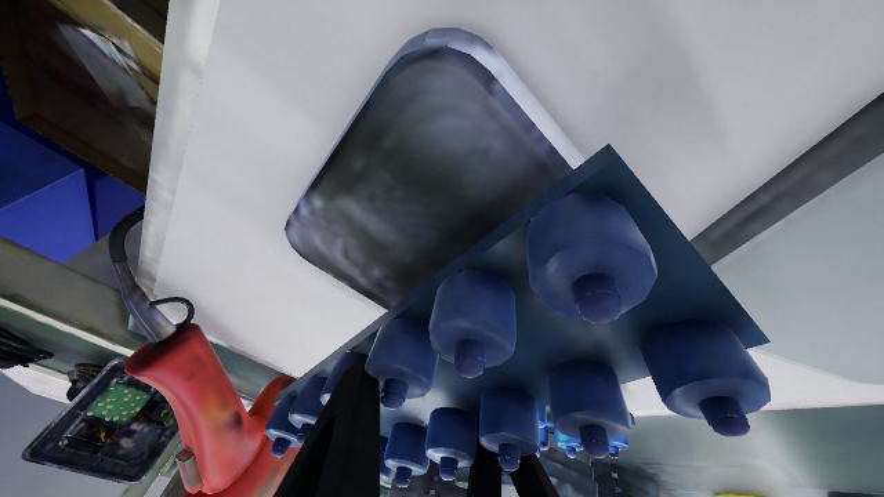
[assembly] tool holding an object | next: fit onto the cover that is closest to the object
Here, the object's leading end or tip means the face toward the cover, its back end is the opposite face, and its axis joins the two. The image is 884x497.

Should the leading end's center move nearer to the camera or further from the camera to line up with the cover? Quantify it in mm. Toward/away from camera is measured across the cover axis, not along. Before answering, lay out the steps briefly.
Leading end at (437, 368), cover at (447, 260)
Gap along the axis ≈ 36.8 mm
Pushed straight on, it lands at (453, 288)
Its miss has a component of 26.5 px further from the camera
Scale that way ≈ 1.47 px/mm
Offset = 26.5 / 1.47 = 18.0 mm
=> Nearer, 18.0 mm
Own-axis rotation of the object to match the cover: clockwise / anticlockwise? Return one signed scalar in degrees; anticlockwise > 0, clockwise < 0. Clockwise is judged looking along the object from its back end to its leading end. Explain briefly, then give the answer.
Across its leading end, its midline runs from (368, 325) to (496, 404)
Matched to the cover, that would run from (369, 324) to (493, 404)
So it's rolled about 2° anticlockwise
=> -2
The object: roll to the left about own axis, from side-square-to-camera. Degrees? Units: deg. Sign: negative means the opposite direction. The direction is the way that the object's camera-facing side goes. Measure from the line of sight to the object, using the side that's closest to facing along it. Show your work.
Across its leading end, its midline runs from (368, 325) to (496, 404)
Square to the camera, that would run from (356, 351) to (522, 385)
So it's rolled about 35° to the right
=> -35
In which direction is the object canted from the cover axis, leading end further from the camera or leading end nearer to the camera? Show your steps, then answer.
Leading end at (437, 368)
20 mm back along its center line: (427, 427)
If it were straight, that would be at (425, 429)
The difference has a component of 2.0 px nearer to the camera
At about 0.8 px/mm, that's 2.0 / 0.8 = 2.5 mm
Its back end leans asin(2.5 / 20) = 7° that way, so its leading end points further from the camera
=> Further
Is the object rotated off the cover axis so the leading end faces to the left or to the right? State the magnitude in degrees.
Left, 1 degree
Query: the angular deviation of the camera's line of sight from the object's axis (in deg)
61 degrees
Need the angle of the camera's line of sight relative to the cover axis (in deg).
48 degrees
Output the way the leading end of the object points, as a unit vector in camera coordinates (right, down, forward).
[0.16, -0.61, 0.78]
